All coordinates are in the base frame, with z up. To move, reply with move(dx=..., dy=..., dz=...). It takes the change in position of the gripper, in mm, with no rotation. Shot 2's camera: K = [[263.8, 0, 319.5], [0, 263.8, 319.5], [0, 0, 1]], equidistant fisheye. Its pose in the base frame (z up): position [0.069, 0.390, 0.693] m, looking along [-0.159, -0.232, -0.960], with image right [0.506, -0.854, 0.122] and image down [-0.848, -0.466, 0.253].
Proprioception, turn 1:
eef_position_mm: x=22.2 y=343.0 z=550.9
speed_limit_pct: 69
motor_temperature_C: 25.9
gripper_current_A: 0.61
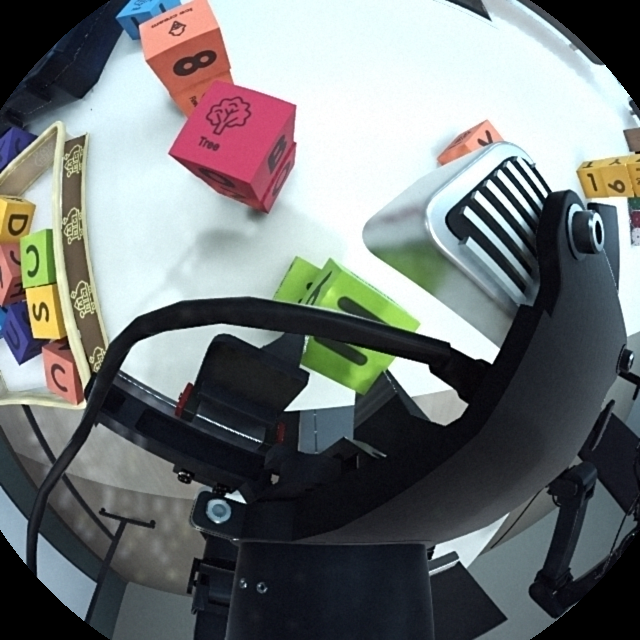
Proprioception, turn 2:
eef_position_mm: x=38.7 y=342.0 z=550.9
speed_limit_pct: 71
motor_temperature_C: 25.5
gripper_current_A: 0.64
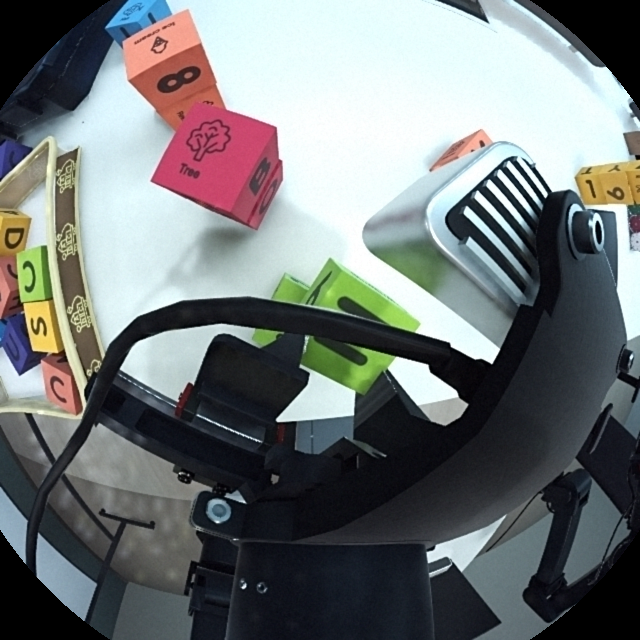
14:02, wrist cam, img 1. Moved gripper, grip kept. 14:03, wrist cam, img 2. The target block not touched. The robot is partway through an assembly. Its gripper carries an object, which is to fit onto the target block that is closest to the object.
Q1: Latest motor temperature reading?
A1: 25.5 C
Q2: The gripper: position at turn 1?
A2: x=22.2 y=343.0 z=550.9
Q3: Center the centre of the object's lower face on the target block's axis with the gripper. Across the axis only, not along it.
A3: move(dx=-25.1, dy=16.3, dz=0.0)
